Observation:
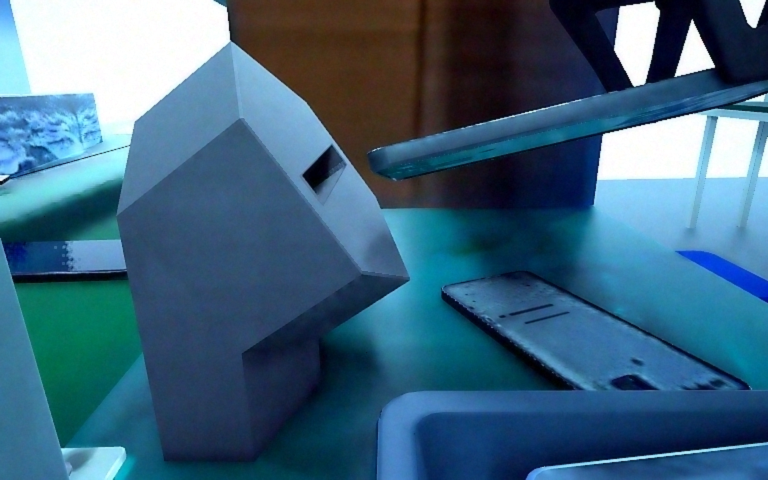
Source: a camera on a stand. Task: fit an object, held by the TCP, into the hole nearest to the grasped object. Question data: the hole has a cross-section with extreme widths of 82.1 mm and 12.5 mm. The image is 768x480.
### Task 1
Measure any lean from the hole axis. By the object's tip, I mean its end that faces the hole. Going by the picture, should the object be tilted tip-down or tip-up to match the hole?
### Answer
tip-down
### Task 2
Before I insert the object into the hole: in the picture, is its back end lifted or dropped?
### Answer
Dropped
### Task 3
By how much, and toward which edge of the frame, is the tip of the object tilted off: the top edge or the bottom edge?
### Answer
22° toward the top edge
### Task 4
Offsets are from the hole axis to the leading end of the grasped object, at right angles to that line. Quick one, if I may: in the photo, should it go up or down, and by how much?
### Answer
Up, 13 mm
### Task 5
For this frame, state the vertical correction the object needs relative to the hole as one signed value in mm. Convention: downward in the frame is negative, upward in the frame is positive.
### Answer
+13 mm
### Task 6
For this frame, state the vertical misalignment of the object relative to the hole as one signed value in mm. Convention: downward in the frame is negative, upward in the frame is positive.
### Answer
-13 mm
